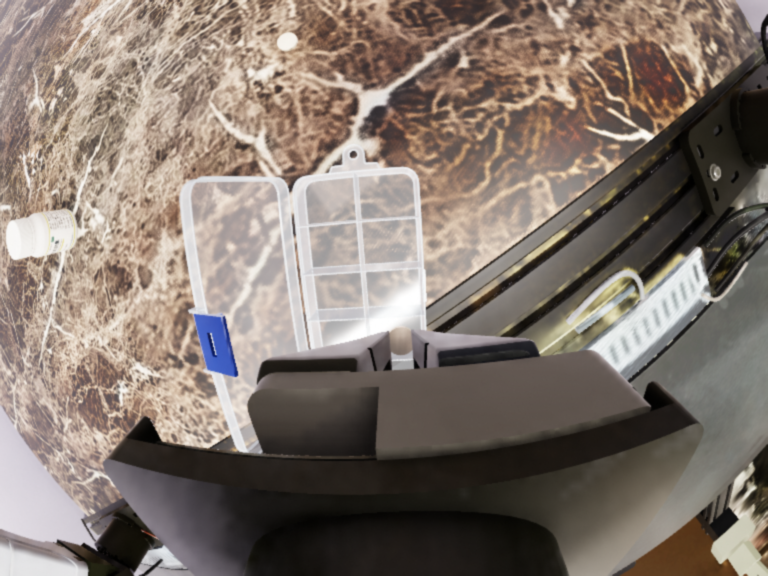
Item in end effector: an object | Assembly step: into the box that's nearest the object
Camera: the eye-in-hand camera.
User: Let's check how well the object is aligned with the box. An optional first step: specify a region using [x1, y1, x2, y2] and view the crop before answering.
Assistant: [320, 240, 470, 390]
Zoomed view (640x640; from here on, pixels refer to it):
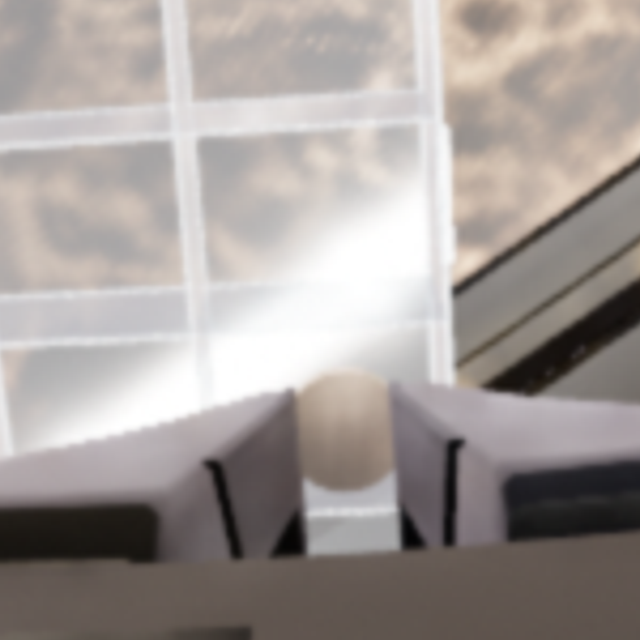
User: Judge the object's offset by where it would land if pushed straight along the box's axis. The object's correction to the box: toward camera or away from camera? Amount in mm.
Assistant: Toward camera, 10.2 mm.
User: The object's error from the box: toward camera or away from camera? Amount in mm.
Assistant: Away from camera, 10.2 mm.
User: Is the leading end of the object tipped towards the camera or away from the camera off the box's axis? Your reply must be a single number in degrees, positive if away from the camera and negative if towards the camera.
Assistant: +6.9
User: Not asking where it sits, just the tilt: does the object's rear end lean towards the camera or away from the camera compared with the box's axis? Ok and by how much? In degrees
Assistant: 6.9° towards
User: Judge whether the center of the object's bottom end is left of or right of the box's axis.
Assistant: Right
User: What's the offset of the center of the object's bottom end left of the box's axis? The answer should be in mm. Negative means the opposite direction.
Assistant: -3.0
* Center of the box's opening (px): [313, 229]
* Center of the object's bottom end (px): [344, 422]
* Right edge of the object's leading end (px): [405, 421]
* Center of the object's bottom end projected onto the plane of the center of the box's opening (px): [339, 311]
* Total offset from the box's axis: 10.7 mm
